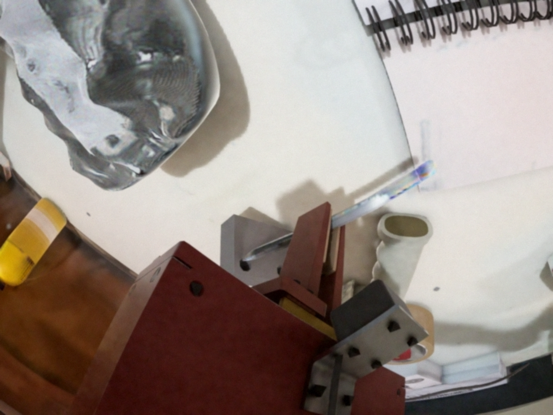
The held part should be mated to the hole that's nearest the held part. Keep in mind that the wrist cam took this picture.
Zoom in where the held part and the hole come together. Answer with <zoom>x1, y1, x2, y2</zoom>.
<zoom>200, 240, 300, 340</zoom>
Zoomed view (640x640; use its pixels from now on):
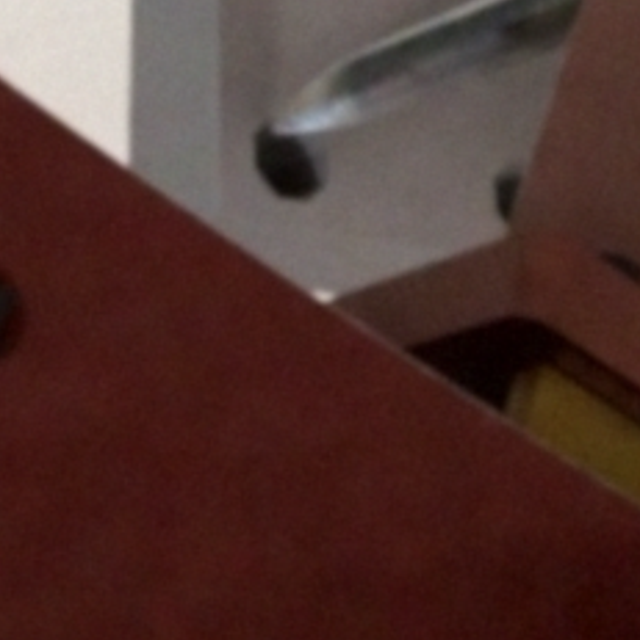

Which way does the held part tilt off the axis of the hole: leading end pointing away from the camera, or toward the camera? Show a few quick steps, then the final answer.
Leading end at x=273, y=127
30 mm back along its center line: x=437, y=52
If it were straight, that would be at x=419, y=43
The difference has a component of 11.8 px away from the camera
At about 6.67 px/mm, that's 11.8 / 6.67 = 1.8 mm
Its tail end leans asin(1.8 / 30) = 3° that way, so its leading end points toward the camera
Answer: Toward

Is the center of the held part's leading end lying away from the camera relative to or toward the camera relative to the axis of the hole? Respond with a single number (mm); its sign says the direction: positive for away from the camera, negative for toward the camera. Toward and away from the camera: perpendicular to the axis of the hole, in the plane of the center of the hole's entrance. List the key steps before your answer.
Leading end at x=273, y=127, hole at x=291, y=158
Gap along the axis ≈ 3.6 mm
Pushed straight in, it lands at x=258, y=136
Its miss has a component of 18.2 px toward the camera
Scale that way ≈ 6.42 px/mm
Offset = 18.2 / 6.42 = 2.8 mm
Answer: -2.8

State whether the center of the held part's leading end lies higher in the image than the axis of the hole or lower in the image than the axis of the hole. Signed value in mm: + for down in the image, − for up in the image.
-4.4
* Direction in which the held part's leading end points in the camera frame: [-0.68, 0.40, 0.61]
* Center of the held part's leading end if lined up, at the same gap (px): x=307, y=149
